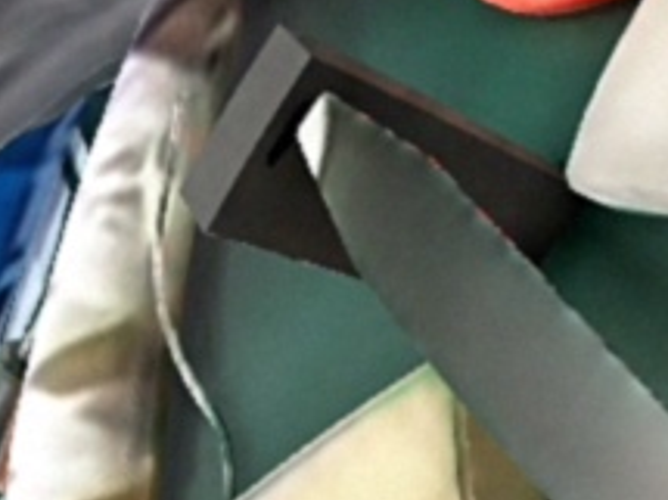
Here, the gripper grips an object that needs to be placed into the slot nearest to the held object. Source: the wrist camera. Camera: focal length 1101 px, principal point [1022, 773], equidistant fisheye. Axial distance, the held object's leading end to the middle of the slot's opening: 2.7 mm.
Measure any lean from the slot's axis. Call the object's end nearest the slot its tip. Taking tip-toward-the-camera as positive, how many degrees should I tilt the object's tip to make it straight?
-3 degrees
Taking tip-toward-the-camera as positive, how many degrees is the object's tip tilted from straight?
3 degrees
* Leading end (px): [313, 114]
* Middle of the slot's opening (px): [288, 134]
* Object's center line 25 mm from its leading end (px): [377, 181]
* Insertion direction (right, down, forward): [-0.70, -0.71, 0.13]
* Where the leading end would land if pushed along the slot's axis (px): [307, 107]
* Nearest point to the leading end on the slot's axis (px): [294, 140]
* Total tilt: 3 degrees
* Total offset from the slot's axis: 5 mm
